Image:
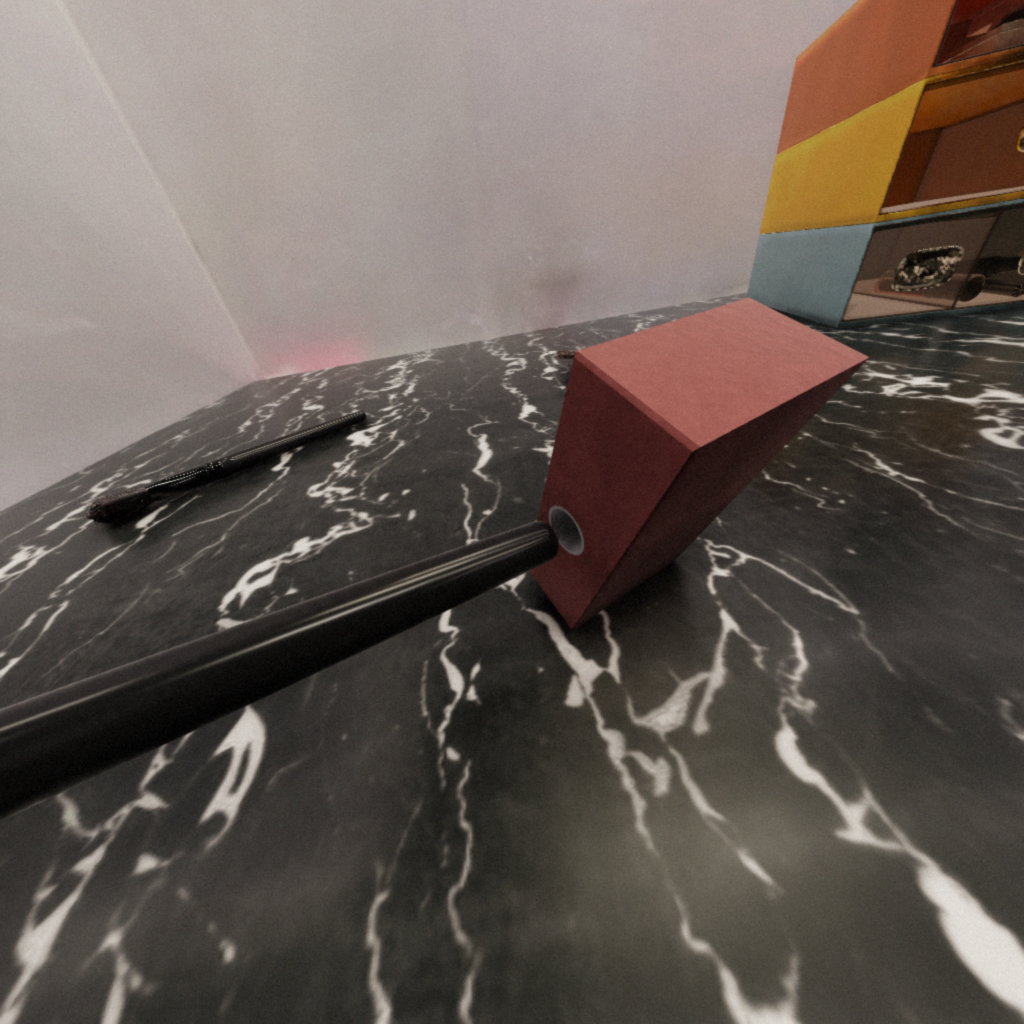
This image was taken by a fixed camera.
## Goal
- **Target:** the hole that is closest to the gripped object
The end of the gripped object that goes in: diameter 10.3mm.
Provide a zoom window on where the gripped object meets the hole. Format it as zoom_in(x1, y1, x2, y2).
zoom_in(420, 420, 670, 670)
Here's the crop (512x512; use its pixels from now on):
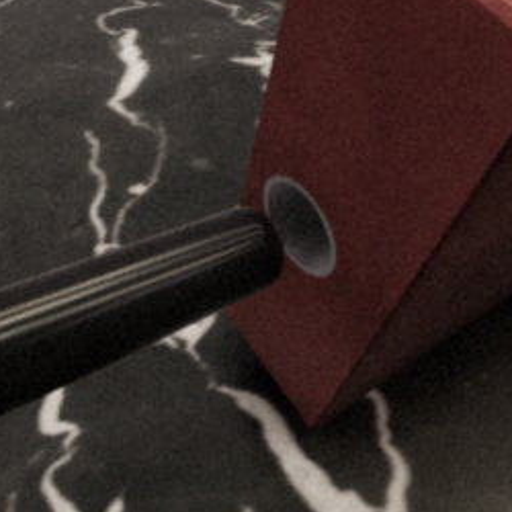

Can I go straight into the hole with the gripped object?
Not yet. Swing the gripped object's back end 5 degrees toward the bottom of the picture and 5 degrees to the far side, pivoting on its leading end. Shift the gripped object 3.0 mm to the far side. Then slide it straight in.

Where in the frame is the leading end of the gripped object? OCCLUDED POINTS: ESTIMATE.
[274, 238]

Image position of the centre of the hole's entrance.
[297, 226]

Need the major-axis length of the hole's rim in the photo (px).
98

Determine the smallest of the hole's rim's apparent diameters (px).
46

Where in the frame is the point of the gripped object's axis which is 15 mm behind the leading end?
[150, 289]

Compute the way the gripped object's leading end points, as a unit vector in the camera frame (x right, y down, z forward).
[0.85, -0.30, 0.43]

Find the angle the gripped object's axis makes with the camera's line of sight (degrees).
59

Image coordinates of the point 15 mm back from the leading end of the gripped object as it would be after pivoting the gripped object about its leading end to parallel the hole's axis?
[152, 304]

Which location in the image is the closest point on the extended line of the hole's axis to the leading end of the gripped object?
[264, 244]

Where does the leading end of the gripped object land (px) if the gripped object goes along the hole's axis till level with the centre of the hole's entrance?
[308, 219]
